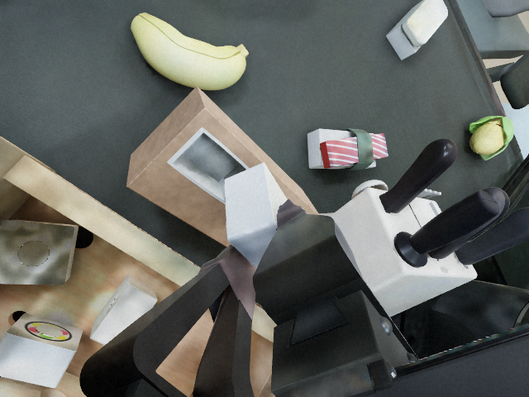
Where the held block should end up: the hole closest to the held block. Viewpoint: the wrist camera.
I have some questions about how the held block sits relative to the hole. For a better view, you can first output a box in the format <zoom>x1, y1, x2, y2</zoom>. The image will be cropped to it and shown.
<zoom>150, 70, 420, 340</zoom>
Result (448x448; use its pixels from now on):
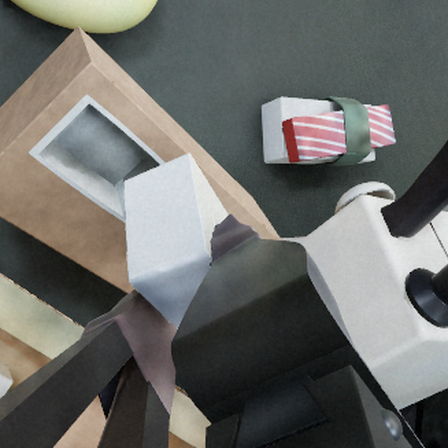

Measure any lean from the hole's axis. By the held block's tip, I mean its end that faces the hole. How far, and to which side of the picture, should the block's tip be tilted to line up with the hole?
11° to the left

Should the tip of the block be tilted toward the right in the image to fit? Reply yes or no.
no

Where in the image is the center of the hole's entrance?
(108, 164)

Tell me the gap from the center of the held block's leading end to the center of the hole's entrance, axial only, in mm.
28.3 mm

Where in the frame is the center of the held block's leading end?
(182, 203)

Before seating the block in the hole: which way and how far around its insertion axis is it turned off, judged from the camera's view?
clockwise 13°

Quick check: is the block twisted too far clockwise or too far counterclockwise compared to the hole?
clockwise

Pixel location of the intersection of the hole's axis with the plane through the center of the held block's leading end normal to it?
(121, 210)

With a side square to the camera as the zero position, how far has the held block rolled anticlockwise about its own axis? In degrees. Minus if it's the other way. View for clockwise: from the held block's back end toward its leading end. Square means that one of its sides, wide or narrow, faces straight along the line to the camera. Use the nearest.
+19

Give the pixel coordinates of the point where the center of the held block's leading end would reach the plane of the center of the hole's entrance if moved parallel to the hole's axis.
(161, 159)

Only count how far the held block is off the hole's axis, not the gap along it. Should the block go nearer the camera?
Yes

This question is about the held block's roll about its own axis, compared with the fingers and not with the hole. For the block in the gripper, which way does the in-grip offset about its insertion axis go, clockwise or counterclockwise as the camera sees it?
clockwise

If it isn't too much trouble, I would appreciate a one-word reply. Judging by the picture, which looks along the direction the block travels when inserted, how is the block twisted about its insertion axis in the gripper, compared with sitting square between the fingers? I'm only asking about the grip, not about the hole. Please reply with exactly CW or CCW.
CW

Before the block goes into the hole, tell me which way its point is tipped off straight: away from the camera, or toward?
Toward

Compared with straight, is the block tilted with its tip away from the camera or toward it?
It's tilted with its tip toward the camera.

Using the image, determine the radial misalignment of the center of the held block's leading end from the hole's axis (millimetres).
19.4 mm
